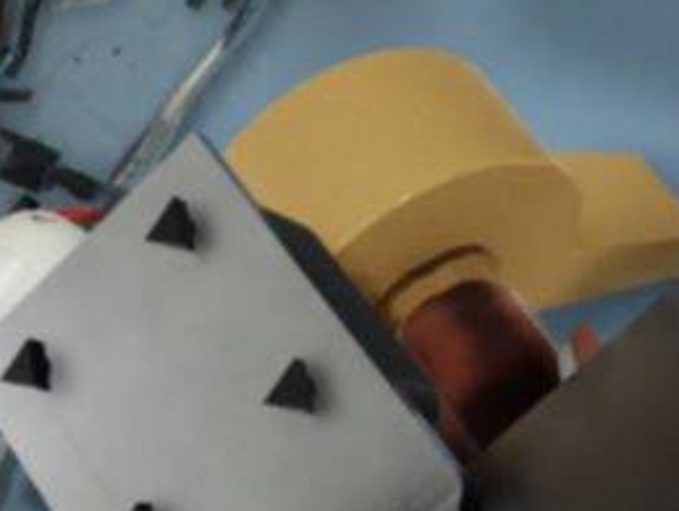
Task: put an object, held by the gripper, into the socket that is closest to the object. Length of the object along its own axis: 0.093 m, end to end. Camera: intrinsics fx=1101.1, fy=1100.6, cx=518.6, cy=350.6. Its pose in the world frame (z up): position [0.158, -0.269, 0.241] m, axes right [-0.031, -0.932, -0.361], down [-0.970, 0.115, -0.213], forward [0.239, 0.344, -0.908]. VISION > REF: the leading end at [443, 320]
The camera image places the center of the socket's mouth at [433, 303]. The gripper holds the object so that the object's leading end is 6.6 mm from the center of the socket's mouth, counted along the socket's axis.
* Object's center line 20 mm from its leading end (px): [505, 406]
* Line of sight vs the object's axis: 59°
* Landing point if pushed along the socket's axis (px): [423, 292]
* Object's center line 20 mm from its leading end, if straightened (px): [508, 408]
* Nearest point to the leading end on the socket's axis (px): [453, 330]
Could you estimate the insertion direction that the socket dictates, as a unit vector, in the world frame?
[0.82, 0.57, 0.00]
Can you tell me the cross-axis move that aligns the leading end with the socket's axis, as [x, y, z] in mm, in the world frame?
[-0.5, 0.7, -5.4]
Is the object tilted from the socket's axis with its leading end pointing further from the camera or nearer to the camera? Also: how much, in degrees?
Further, 4°
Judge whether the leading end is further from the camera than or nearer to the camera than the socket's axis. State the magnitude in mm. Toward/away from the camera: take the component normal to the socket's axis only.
Nearer, 5.4 mm
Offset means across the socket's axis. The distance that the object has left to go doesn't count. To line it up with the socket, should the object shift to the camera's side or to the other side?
the other side
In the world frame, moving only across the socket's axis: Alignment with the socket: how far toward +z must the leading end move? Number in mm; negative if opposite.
-5.4
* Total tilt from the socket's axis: 4°
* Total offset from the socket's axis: 5.5 mm
